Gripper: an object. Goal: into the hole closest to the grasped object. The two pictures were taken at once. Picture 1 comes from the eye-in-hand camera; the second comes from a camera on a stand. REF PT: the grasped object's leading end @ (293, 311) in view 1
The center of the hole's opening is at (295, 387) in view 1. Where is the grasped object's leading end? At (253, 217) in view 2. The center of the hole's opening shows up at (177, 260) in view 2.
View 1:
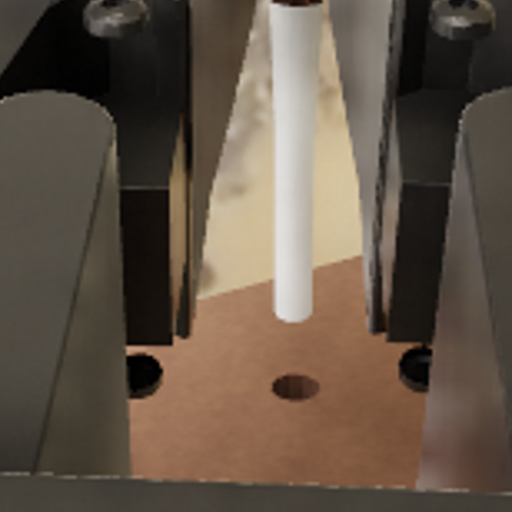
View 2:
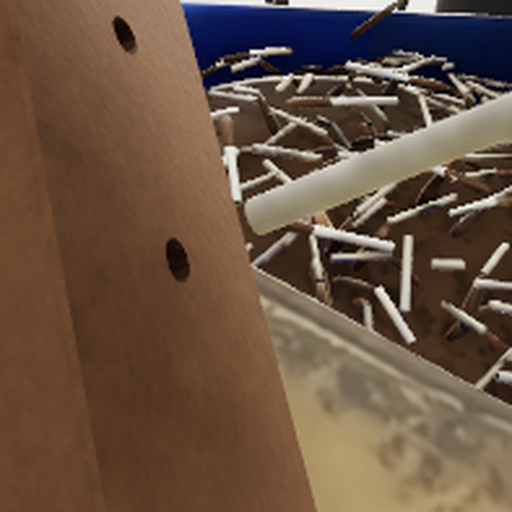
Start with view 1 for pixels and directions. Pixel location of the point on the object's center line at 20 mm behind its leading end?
(294, 164)
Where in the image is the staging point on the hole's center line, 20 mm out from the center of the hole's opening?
(297, 246)
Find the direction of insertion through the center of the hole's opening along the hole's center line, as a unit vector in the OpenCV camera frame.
[0.00, 0.94, 0.33]
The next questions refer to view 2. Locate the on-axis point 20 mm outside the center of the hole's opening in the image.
(317, 210)
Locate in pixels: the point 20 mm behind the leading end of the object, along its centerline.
(404, 157)
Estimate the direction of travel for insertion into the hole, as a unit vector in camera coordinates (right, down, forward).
[-0.90, 0.35, 0.26]
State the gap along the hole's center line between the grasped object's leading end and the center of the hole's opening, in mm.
12.3
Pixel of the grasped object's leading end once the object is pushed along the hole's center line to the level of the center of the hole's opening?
(168, 248)
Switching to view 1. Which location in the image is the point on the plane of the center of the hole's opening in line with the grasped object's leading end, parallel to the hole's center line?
(292, 398)
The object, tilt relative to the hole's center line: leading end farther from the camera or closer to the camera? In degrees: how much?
2° farther
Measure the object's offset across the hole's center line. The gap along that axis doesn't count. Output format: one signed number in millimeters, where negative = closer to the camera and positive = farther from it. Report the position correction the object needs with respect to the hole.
2.3
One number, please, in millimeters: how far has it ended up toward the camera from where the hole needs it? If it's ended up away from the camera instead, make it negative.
+2.3 mm
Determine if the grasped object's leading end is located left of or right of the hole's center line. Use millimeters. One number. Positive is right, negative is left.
-0.4
